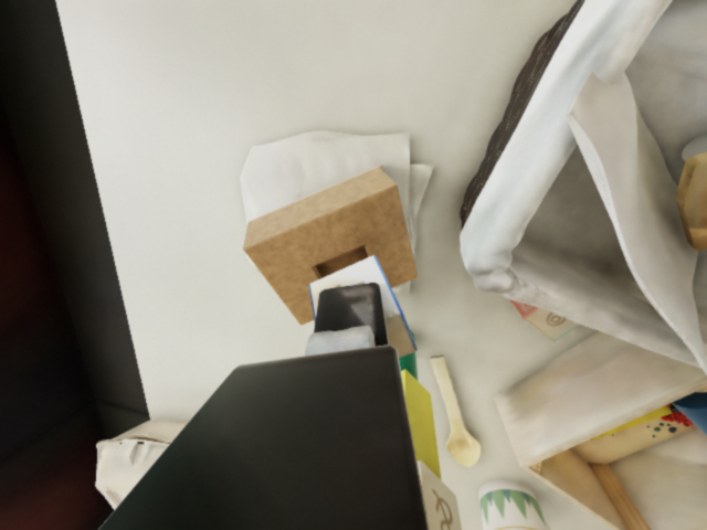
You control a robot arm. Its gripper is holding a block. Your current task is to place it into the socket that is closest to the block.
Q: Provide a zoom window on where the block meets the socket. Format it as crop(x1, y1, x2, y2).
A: crop(220, 160, 460, 400)
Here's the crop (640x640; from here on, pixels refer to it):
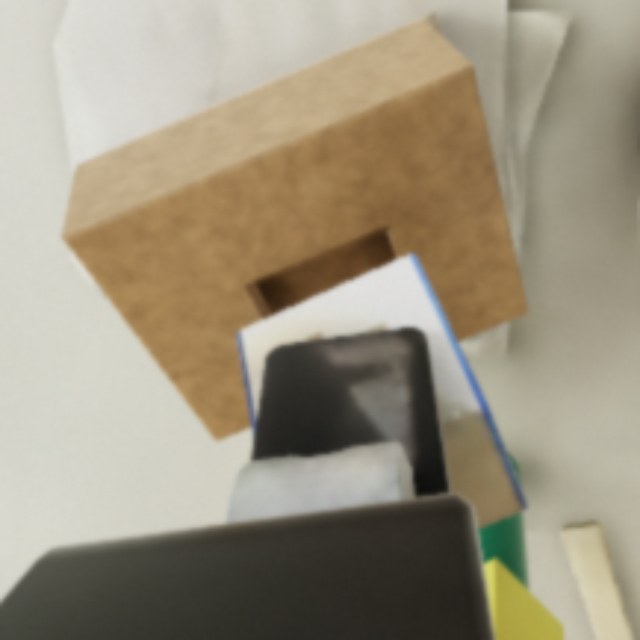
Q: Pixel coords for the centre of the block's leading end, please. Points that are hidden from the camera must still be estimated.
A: (356, 347)
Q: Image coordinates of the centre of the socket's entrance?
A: (341, 310)
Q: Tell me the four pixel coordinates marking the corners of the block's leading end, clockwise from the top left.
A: (234, 330), (413, 249), (460, 361), (309, 427)
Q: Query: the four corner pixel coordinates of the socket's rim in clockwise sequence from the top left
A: (243, 285), (388, 225), (427, 331), (300, 384)
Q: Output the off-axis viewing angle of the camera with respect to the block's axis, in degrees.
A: 49 deg
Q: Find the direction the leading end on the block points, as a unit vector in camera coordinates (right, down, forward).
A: [-0.24, -0.65, 0.72]
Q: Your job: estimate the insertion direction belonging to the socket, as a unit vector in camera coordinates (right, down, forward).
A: [-0.22, -0.58, 0.79]
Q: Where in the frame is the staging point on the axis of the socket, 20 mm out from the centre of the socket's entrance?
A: (363, 374)
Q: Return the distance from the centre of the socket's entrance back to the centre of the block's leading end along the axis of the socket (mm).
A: 29.2 mm
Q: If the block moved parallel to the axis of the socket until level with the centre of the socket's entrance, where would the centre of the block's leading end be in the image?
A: (323, 251)
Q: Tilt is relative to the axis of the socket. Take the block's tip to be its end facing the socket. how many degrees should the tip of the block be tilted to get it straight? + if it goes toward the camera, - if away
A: -6°
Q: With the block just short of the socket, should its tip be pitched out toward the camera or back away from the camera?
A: Back away from the camera
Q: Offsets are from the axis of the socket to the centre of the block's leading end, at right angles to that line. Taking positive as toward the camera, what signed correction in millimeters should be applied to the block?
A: -15.9 mm
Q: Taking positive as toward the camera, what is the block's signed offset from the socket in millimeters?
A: +15.9 mm
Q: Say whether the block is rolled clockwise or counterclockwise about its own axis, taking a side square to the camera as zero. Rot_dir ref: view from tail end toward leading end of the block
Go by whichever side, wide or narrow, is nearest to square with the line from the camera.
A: counterclockwise
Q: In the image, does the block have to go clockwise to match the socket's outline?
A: Yes.
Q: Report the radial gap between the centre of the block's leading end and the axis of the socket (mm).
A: 15.9 mm
